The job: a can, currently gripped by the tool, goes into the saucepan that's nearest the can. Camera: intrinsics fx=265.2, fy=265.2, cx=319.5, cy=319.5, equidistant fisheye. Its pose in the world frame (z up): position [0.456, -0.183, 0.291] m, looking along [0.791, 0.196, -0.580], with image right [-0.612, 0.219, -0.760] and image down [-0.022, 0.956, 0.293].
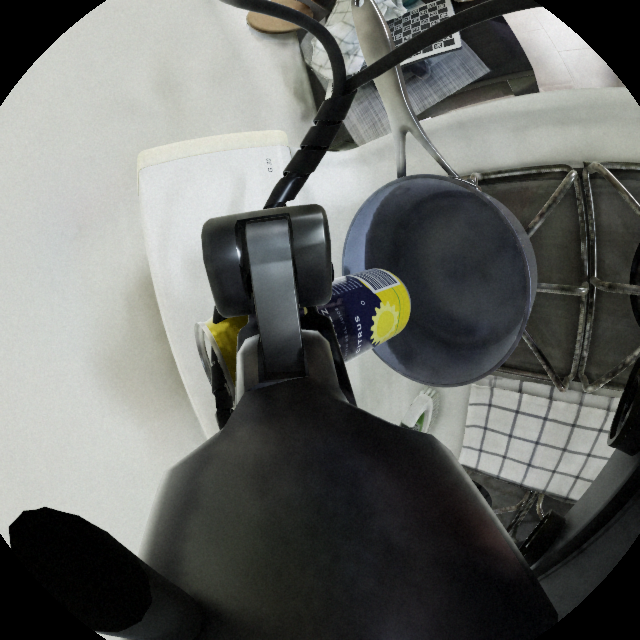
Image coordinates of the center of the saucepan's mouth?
(419, 287)
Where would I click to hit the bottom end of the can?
(386, 300)
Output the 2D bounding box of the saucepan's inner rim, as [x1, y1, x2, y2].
[344, 178, 526, 384]
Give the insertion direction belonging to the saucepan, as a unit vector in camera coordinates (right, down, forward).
[0.76, -0.29, 0.58]
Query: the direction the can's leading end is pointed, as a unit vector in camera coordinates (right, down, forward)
[0.76, -0.29, 0.58]
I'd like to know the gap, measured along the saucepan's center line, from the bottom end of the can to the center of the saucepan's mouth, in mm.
1.4 mm
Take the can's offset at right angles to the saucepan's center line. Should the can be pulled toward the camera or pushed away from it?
pulled
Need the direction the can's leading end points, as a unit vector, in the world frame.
[-0.01, 0.00, -1.00]
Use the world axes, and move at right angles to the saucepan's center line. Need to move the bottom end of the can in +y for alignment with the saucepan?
no
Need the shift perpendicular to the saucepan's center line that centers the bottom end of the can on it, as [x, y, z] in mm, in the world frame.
[-33.0, -9.2, 0.0]
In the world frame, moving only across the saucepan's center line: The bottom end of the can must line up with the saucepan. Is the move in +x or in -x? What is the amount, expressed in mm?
-x, 33.0 mm
